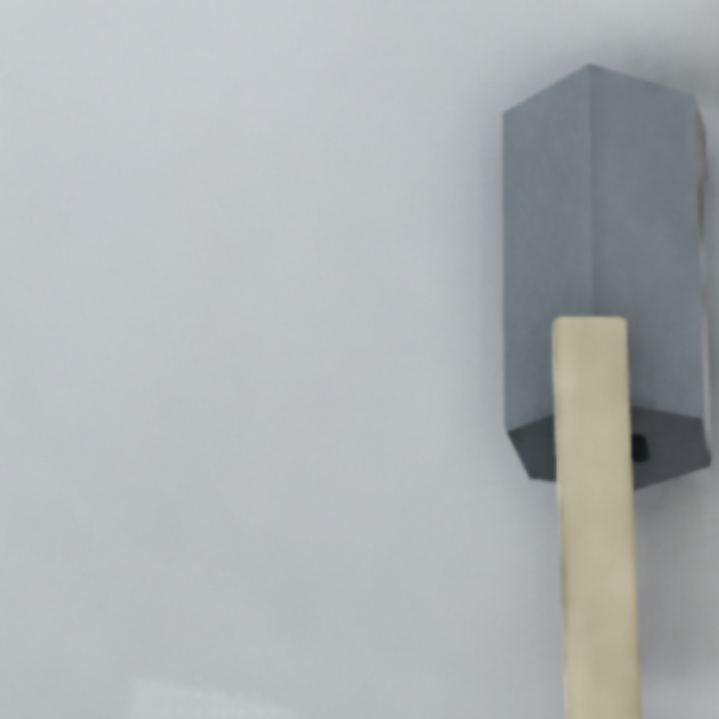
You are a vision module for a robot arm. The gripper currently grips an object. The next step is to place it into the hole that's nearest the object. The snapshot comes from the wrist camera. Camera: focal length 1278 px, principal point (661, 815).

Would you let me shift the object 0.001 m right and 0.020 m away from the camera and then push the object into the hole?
No. Swing the object's tail end 9° toward the camera, pivoting on its leading end. Roll it 13° counterclockwise, as seen from its tail end. Then make that move, and guide it straight in.
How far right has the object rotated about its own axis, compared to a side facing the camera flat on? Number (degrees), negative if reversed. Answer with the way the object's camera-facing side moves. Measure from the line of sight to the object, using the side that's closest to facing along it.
5
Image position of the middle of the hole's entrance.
(611, 450)
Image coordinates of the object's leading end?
(588, 329)
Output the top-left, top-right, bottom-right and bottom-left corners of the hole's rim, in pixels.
(569, 438), (644, 433), (651, 461), (580, 465)
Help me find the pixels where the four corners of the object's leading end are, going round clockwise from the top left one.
(553, 316), (627, 317), (621, 341), (551, 340)
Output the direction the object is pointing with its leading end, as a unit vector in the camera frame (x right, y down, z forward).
[-0.04, -1.00, 0.00]
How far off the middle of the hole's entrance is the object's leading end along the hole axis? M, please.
0.001 m
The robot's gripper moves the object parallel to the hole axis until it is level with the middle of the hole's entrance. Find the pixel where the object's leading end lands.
(588, 311)
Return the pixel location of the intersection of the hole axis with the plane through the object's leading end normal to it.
(611, 464)
